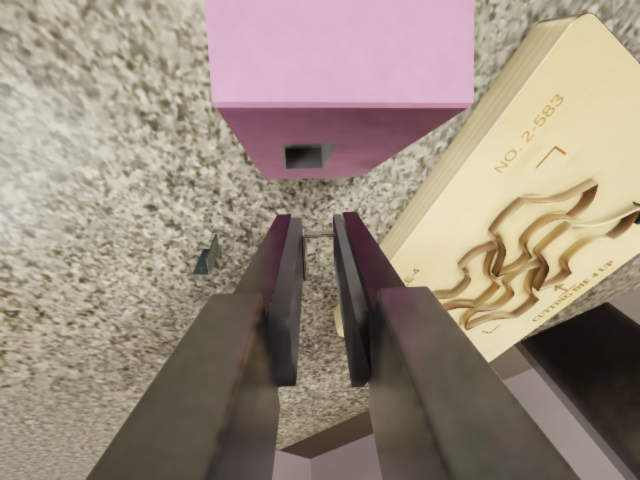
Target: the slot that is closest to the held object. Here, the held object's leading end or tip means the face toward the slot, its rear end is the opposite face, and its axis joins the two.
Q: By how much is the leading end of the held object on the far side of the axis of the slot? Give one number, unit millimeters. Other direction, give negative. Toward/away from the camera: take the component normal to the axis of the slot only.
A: -3.0

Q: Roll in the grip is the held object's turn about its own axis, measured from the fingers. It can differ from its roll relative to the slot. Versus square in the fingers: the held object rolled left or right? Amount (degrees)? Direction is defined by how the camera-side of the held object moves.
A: 1° right

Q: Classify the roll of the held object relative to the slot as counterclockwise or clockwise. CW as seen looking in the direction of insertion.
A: Counterclockwise

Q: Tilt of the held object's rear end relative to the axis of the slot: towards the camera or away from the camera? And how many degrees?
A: 0°

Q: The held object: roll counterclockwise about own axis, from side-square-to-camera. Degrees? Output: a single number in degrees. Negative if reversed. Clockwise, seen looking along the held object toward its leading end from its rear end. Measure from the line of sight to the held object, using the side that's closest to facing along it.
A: -1

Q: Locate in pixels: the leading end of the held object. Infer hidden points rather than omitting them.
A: [318, 232]

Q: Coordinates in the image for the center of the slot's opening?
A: [306, 158]

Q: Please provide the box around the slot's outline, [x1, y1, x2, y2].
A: [283, 144, 335, 168]

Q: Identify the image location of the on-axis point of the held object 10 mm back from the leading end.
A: [319, 264]

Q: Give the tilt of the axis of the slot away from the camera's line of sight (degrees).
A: 77

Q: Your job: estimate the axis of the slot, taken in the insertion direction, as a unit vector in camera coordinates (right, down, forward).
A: [-0.04, -1.00, -0.08]

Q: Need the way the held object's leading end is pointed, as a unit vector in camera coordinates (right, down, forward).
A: [-0.04, -1.00, -0.08]

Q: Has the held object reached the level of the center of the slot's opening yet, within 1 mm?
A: No

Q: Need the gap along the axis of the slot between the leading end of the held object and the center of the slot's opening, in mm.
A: 22.7

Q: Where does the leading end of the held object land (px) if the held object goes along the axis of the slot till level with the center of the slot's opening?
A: [315, 156]

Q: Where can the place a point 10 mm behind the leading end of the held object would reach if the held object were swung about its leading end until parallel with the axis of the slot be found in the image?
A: [319, 264]
